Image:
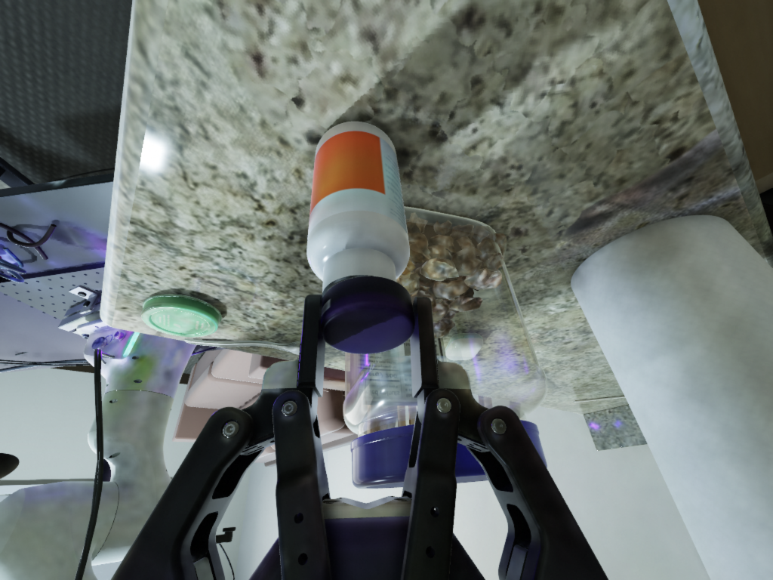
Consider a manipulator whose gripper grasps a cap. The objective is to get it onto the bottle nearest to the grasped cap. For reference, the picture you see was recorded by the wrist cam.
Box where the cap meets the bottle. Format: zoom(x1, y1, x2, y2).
zoom(310, 220, 490, 400)
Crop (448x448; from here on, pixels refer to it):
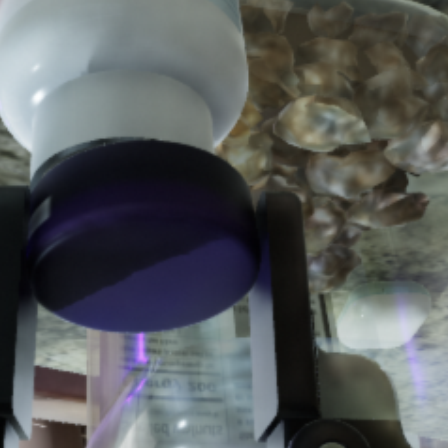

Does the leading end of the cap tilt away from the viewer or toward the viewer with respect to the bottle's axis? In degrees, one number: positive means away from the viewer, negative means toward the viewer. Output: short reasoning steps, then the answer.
If it were straight, the cap would be seen about 59° from end-on
It's seen about 54° from end-on
Its rear end leans 59 - 54 = 5° toward the viewer, so its leading end points away from the viewer
Answer: 5

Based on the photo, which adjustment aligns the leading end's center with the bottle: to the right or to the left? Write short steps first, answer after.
Leading end at (141, 210), bottle at (124, 191)
Gap along the axis ≈ 4.2 mm
Pushed straight on, it lands at (140, 191)
Its miss has a component of 15.4 px to the right
Scale that way ≈ 5.5 px/mm
Offset = 15.4 / 5.5 = 2.8 mm
Answer: left

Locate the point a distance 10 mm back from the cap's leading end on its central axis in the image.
(143, 257)

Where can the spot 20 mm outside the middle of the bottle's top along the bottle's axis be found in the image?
(127, 292)

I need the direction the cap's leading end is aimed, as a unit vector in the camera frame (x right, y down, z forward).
[-0.08, -0.78, 0.62]

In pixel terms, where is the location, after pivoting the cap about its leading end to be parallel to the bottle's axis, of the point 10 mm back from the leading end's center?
(142, 260)
